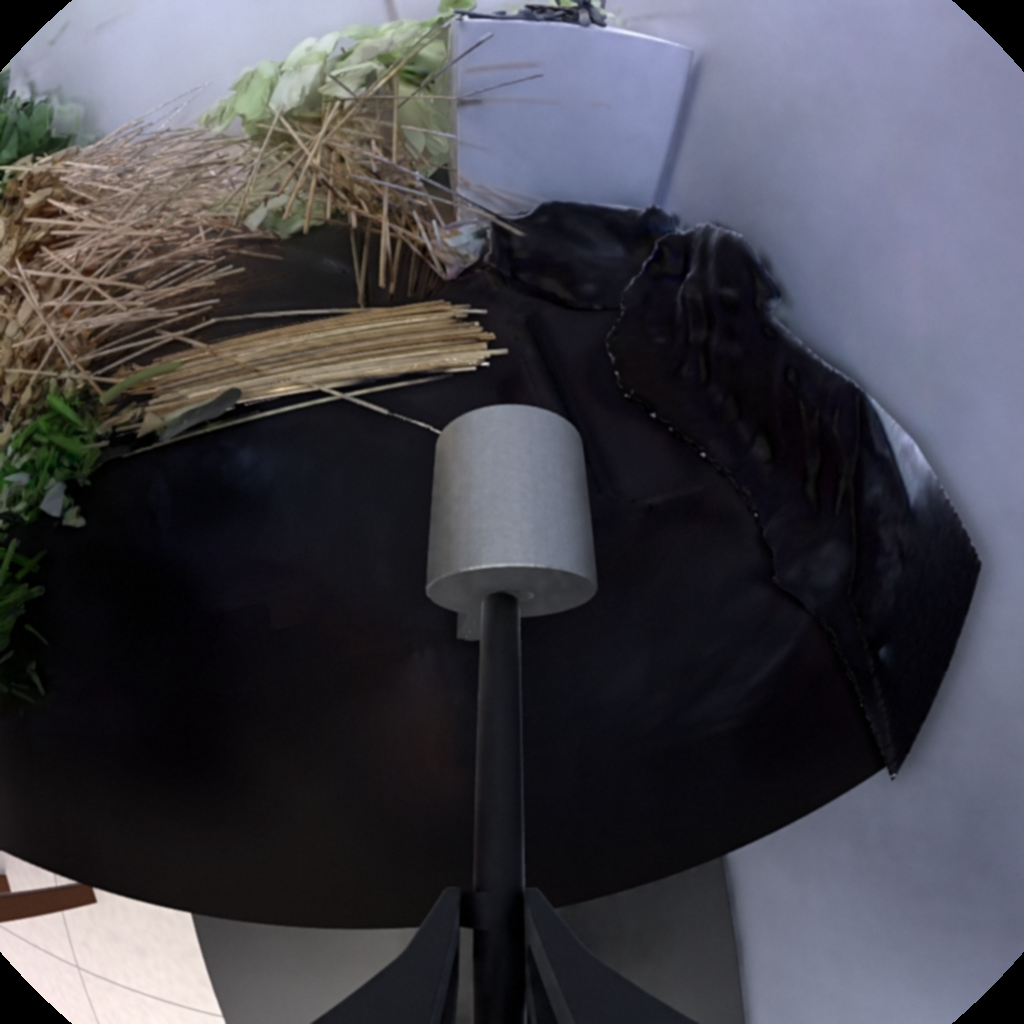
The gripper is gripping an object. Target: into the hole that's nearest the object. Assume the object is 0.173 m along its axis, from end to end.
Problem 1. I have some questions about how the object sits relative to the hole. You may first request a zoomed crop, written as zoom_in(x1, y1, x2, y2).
zoom_in(400, 550, 580, 730)
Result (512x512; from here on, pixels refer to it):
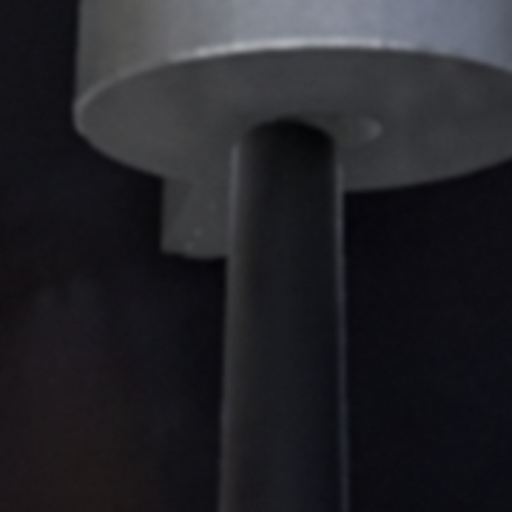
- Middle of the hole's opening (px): (318, 131)
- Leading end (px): (286, 151)
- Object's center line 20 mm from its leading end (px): (284, 300)
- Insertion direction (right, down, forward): [-0.02, -0.88, 0.47]
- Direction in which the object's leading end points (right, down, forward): [0.00, -0.68, 0.73]
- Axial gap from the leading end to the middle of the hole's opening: 2 mm
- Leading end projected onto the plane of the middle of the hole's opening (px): (286, 132)
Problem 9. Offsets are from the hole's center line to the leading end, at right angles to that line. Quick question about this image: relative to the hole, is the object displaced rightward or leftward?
It's displaced leftward.
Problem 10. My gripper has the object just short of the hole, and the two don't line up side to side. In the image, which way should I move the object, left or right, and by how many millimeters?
Right, 4 mm
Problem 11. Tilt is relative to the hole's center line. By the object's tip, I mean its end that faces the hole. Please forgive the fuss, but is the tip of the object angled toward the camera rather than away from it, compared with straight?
No
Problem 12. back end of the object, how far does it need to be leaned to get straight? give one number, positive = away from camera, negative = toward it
+19°
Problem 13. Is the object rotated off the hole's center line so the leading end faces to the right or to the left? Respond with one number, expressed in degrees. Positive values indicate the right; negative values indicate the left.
+1
